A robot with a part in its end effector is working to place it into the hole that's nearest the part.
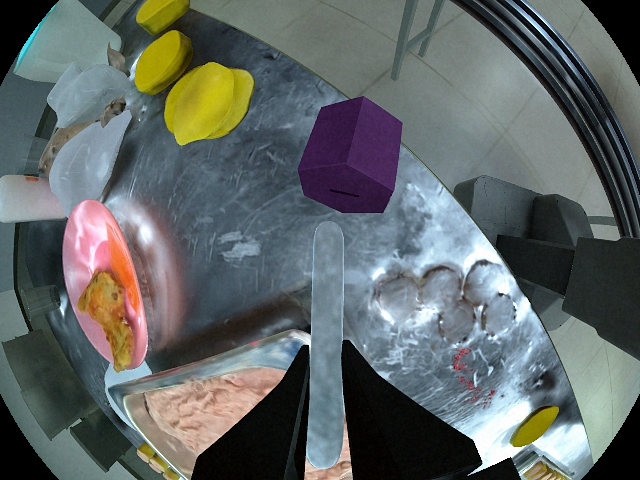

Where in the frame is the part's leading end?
[328, 221]
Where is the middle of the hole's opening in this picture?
[344, 193]
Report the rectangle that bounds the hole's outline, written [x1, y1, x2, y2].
[328, 188, 359, 197]
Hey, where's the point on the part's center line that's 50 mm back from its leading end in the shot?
[327, 317]
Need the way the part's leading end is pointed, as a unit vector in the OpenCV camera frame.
[0.03, -0.95, 0.31]
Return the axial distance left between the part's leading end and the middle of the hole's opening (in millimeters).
17 mm
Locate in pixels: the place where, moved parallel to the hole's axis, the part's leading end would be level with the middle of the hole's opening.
[336, 193]
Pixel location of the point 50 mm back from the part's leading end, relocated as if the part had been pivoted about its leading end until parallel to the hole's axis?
[303, 314]
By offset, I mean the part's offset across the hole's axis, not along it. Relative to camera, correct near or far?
Near
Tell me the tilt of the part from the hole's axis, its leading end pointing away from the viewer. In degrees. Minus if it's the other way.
3
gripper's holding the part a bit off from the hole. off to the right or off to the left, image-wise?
to the left
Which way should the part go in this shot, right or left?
It should go right.
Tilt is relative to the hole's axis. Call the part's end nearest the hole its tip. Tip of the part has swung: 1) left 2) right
1
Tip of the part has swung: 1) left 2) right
1
